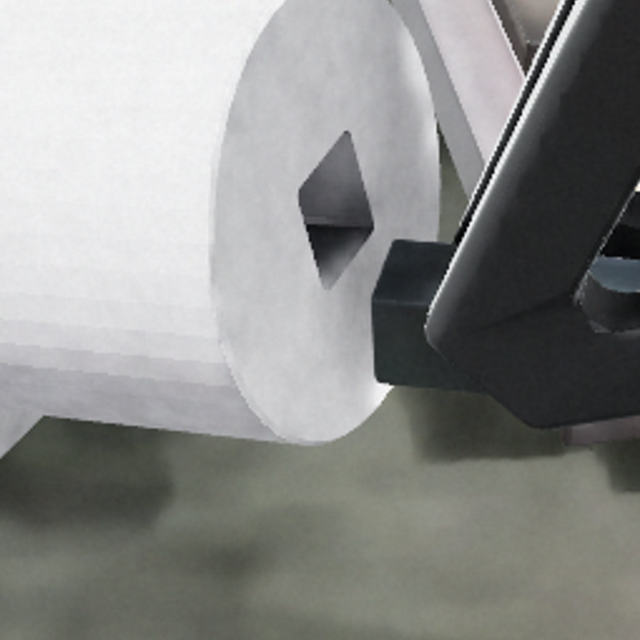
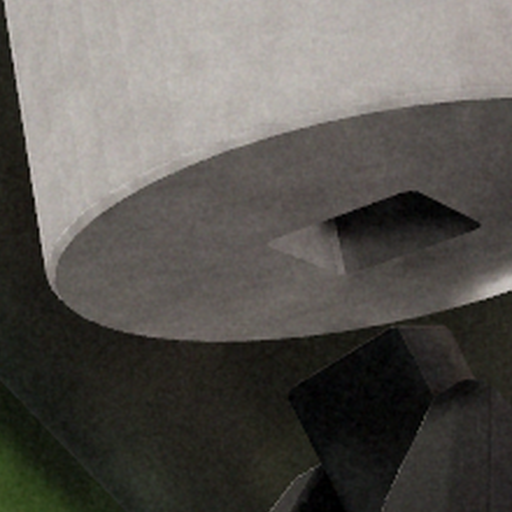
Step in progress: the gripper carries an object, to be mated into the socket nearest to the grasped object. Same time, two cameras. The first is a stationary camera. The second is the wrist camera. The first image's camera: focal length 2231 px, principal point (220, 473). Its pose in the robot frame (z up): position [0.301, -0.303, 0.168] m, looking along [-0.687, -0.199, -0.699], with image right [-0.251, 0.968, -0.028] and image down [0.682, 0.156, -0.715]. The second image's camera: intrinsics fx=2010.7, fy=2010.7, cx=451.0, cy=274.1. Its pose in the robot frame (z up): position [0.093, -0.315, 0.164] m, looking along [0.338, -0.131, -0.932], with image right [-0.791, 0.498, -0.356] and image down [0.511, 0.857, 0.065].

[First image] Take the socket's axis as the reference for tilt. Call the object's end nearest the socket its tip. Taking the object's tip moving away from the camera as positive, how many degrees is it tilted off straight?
-16.2°
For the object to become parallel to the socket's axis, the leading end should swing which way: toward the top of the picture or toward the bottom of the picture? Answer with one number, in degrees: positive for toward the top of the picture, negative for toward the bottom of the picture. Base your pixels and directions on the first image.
-1.4
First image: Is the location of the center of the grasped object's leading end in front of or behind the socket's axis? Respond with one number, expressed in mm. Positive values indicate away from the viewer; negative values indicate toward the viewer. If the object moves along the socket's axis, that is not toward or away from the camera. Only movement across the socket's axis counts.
-0.6
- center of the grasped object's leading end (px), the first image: (381, 310)
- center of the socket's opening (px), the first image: (336, 211)
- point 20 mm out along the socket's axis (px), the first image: (536, 221)
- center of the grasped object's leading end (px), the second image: (366, 355)
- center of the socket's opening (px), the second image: (376, 234)
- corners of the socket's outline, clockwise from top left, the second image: (262, 243), (412, 188), (486, 226), (344, 276)
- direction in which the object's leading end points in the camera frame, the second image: [-0.46, -0.87, 0.19]
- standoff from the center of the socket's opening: 5.7 mm
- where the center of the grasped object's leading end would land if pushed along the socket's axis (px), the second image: (350, 279)
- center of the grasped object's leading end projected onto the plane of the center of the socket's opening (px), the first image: (327, 306)
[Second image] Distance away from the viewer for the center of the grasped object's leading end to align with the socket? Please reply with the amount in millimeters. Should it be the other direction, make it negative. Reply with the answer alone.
-8.4
